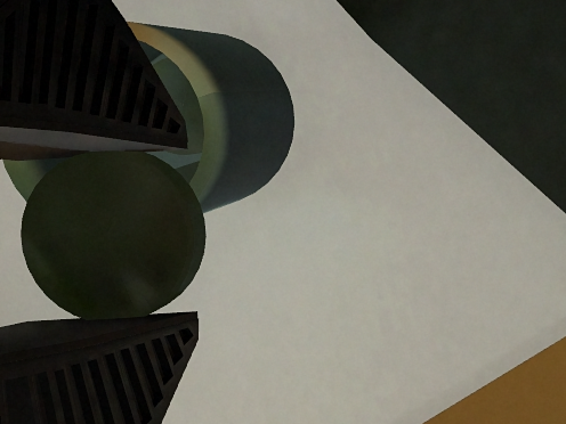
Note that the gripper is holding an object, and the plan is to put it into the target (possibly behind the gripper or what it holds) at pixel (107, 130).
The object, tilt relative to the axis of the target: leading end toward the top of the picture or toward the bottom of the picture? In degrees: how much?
1 degree up

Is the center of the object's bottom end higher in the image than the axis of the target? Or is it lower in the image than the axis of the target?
Lower

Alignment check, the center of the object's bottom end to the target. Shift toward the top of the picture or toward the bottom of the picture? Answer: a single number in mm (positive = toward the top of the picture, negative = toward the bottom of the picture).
16.5

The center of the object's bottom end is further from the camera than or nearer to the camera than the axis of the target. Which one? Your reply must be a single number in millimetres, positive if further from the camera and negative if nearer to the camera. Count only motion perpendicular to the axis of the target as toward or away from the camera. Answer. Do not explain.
-7.1

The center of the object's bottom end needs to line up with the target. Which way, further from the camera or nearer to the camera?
Further

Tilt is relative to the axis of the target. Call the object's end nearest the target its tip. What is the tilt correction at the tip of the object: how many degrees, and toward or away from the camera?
2° away from the camera
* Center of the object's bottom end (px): [122, 232]
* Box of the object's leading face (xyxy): [38, 147, 206, 315]
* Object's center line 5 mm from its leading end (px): [110, 236]
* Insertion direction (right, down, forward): [-0.01, -0.09, 1.00]
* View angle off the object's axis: 22 degrees
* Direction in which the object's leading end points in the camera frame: [0.02, -0.11, 0.99]
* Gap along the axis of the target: 25.7 mm
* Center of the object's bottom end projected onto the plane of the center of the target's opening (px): [171, 215]
